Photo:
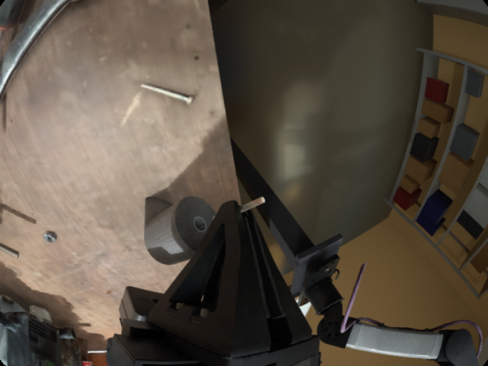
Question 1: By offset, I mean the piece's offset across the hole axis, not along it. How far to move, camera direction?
1.8 mm away from the camera.

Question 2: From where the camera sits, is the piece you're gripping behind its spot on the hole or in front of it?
In front

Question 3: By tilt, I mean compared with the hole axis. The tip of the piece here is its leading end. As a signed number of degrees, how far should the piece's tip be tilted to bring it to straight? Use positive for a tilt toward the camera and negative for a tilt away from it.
+7.1°

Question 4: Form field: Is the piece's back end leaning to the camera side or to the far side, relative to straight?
The back end leans 7.1° to the camera side.

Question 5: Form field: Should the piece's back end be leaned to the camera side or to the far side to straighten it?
The back end should be leaned 7.1° to the far side.

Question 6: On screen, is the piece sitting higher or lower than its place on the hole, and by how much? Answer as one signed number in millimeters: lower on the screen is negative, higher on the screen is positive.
-2.5 mm
